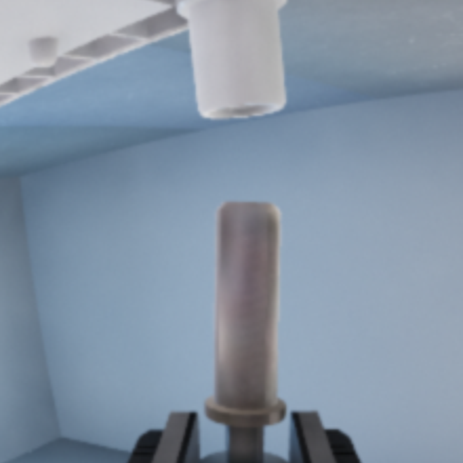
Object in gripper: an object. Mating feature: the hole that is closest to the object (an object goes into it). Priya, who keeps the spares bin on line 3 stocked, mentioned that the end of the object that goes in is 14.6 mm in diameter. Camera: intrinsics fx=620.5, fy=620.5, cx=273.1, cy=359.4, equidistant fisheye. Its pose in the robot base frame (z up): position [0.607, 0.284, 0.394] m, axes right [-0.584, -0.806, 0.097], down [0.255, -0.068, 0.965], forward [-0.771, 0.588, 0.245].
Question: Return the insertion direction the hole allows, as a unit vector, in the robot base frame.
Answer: [0.00, 0.00, -1.00]

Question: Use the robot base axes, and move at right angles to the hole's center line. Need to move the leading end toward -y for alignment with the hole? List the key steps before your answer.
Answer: Move to the right ≈ 0.7 mm, along [-0.62, -0.79, 0.00]
Move away from the viewer ≈ 3.8 mm, along [-0.79, 0.62, 0.00]
y: 0.7 × -0.79 + 3.8 × 0.62 = 1.8 mm
Final answer: No

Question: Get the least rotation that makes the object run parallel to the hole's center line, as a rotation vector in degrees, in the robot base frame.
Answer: [6, -6, 0]

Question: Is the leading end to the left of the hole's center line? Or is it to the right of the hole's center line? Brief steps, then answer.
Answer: Leading end at (248, 202), hole at (242, 111)
Gap along the axis ≈ 21.5 mm
Pushed straight in, it lands at (239, 108)
Its miss has a component of 3.2 px to the left
Scale that way ≈ 4.42 px/mm
Offset = 3.2 / 4.42 = 0.7 mm
Final answer: Left

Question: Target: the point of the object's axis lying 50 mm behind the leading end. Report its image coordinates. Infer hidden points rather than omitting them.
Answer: (241, 416)

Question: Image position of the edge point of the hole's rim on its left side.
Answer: (209, 114)

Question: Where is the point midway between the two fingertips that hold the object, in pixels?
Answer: (244, 457)

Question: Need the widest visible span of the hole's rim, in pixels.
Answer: 67 px

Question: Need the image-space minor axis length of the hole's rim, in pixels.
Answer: 10 px

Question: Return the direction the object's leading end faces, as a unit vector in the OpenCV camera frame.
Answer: [0.04, -0.97, -0.23]

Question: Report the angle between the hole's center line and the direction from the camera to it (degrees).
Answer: 81°
